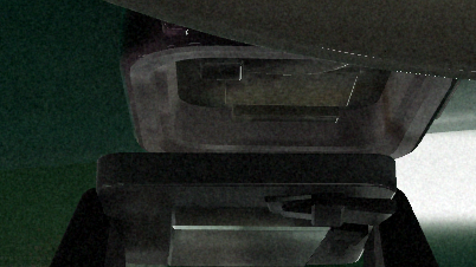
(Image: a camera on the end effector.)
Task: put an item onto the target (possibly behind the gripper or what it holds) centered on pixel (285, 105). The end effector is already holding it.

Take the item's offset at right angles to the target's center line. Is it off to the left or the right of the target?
left
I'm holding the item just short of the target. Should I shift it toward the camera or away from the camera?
I should shift it away from the camera.
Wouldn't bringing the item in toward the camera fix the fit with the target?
No
